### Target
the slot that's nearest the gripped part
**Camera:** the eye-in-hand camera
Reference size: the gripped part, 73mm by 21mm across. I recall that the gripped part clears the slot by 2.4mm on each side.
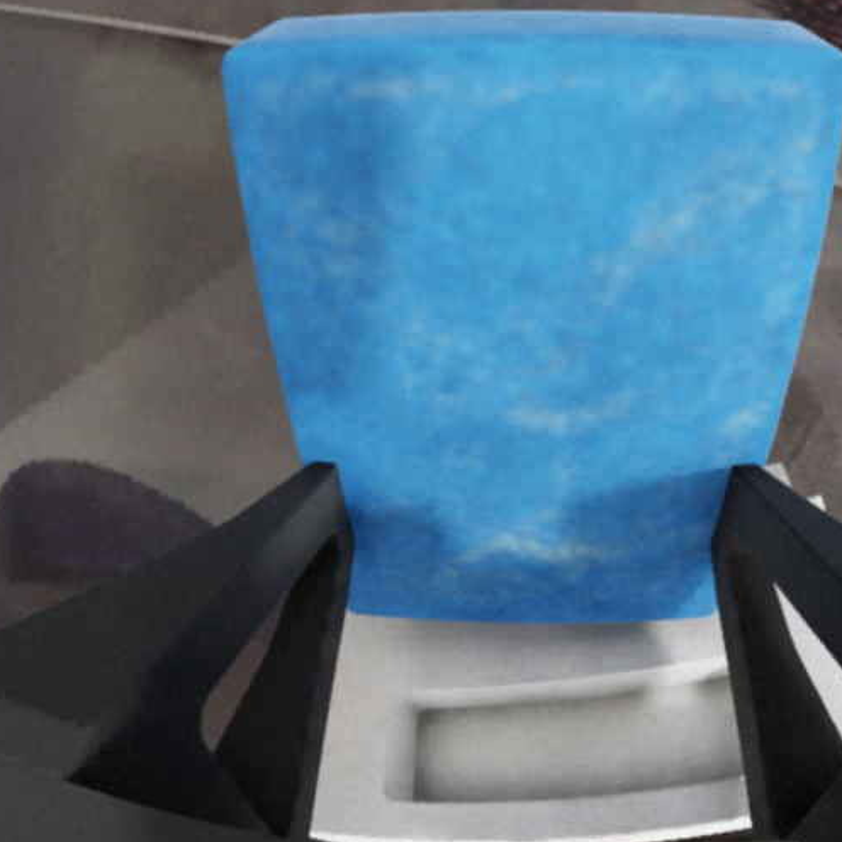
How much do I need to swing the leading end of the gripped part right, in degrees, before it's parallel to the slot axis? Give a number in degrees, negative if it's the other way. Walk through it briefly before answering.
Leading end at (531, 584)
50 mm back along its center line: (534, 403)
If it were straight, that would be at (444, 450)
The difference has a component of 84.0 px right
At about 6.35 px/mm, that's 84.0 / 6.35 = 13.2 mm
Its rear end leans asin(13.2 / 50) = 15° that way, so its leading end points left
Final answer: 15

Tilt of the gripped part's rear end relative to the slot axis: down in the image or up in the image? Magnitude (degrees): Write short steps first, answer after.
Leading end at (531, 584)
50 mm back along its center line: (534, 403)
If it were straight, that would be at (444, 450)
The difference has a component of 43.0 px up in the image
At about 5.17 px/mm, that's 43.0 / 5.17 = 8.3 mm
Its rear end leans asin(8.3 / 50) = 10° that way, so its leading end points down in the image
Final answer: 10° up

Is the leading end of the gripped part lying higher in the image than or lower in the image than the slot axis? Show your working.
Leading end at (531, 584), slot at (570, 737)
Gap along the axis ≈ 11.8 mm
Pushed straight in, it lands at (545, 605)
Its miss has a component of 134.2 px up in the image
Scale that way ≈ 4.41 px/mm
Offset = 134.2 / 4.41 = 30.4 mm
Final answer: Higher

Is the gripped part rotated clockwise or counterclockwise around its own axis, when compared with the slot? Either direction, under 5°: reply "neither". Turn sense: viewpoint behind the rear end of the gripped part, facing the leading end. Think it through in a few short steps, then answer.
Across its leading end, its midline runs from (355, 576) to (708, 579)
Matched to the slot, that would run from (355, 577) to (708, 579)
So it's rolled about 0°
Final answer: neither

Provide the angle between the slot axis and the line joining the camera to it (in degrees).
17

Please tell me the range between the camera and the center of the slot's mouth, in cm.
15.1 cm

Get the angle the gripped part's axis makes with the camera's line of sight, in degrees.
34

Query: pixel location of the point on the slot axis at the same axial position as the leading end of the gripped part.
(556, 725)
